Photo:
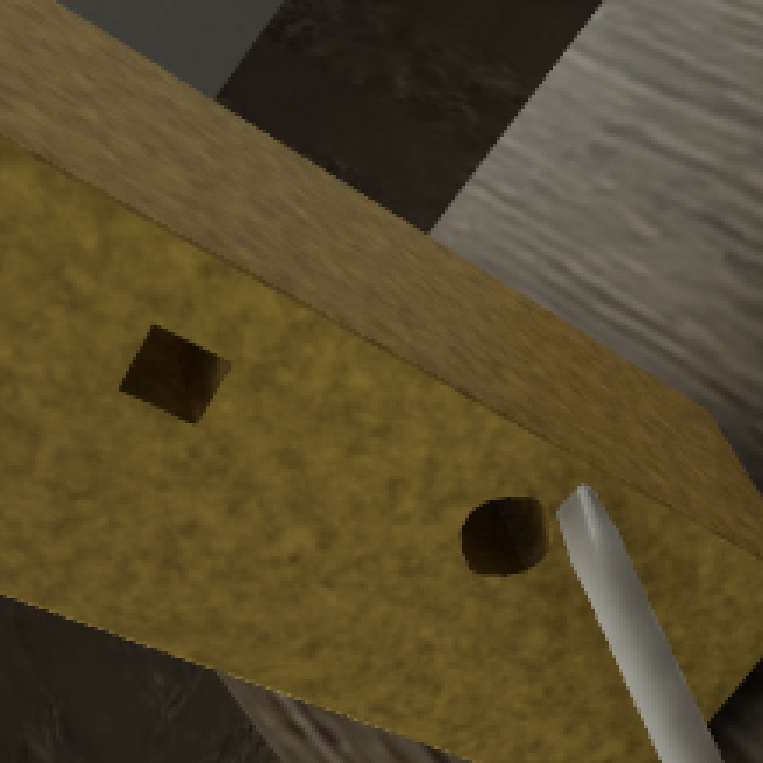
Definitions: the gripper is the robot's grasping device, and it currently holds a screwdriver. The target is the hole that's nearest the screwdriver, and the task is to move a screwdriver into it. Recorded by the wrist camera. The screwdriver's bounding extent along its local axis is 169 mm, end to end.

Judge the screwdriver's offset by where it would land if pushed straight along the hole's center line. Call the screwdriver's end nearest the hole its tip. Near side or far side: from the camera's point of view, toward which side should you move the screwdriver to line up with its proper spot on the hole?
Far side

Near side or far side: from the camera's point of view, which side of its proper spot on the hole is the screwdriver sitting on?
Near side

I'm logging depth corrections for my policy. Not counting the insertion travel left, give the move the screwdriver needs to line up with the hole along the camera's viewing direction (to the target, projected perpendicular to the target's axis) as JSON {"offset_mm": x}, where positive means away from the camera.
{"offset_mm": 3.9}

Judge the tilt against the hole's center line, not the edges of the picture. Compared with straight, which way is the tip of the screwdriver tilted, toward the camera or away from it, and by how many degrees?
Toward the camera, 6°

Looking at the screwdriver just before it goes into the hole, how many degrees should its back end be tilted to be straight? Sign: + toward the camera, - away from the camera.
+6°

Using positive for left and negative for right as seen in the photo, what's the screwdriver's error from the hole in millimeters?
-7.7 mm
